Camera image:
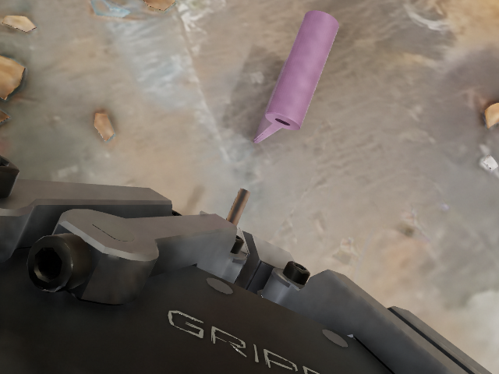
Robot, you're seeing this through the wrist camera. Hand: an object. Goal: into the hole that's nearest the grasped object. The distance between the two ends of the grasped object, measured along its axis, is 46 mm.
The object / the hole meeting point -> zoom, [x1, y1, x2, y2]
[160, 50, 360, 250]
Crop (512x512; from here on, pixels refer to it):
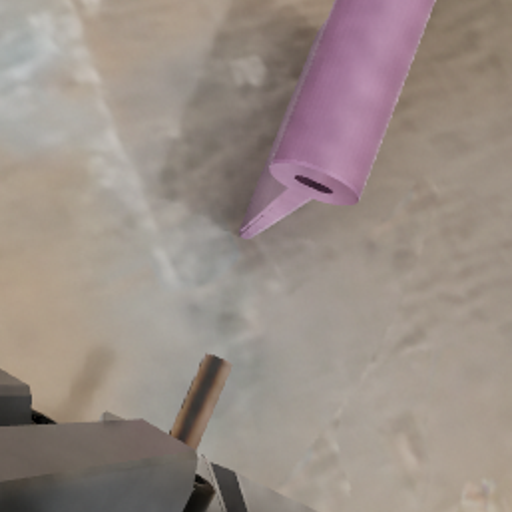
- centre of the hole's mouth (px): [313, 184]
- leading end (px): [218, 359]
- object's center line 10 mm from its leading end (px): [193, 420]
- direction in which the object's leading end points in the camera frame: [0.36, -0.86, 0.36]
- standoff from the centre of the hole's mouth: 30.0 mm
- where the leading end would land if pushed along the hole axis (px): [291, 172]
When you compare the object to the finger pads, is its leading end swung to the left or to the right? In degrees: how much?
left, 1 degree
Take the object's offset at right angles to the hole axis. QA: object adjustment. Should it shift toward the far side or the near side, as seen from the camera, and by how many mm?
Far side, 1.9 mm
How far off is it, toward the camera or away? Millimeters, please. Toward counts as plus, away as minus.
+1.9 mm
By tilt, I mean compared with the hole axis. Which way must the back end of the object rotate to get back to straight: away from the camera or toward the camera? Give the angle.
Away from the camera, 13°
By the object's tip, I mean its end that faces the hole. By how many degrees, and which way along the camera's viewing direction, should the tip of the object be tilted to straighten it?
13° toward the camera
